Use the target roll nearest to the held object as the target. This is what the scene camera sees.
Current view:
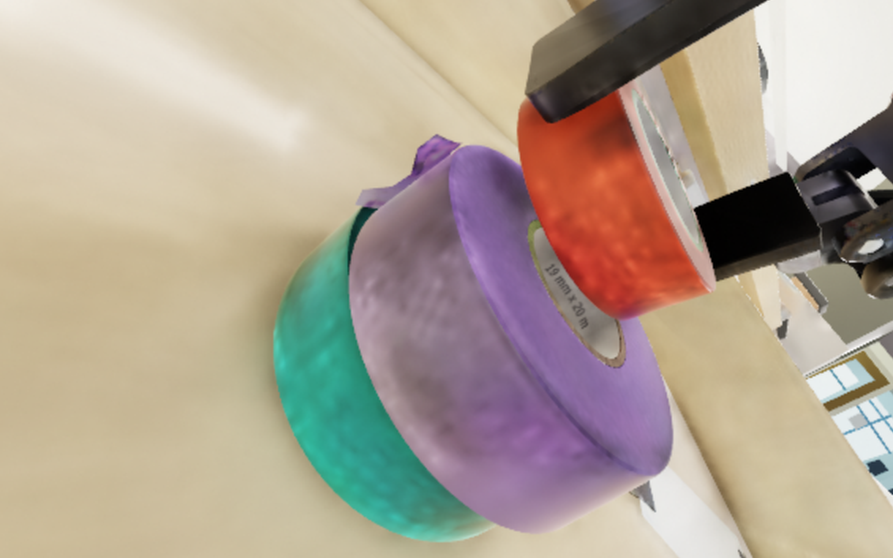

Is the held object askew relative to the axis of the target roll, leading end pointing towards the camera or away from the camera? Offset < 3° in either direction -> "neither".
away

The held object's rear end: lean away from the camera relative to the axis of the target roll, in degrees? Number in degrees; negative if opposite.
-9

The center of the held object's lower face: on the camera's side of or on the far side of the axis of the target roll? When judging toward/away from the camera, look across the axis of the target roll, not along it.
far side

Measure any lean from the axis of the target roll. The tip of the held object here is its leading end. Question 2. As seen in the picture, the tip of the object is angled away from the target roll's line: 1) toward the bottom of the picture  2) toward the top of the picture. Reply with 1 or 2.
2

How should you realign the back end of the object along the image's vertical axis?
Tilt it up
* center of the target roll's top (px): [581, 287]
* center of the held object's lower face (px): [589, 208]
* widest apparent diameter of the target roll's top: 380 px
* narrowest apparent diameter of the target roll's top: 122 px
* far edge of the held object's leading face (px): [617, 201]
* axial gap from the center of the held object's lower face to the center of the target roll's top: 9 mm
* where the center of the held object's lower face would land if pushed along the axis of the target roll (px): [557, 230]
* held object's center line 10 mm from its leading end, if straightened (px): [626, 183]
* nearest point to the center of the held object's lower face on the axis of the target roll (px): [617, 265]
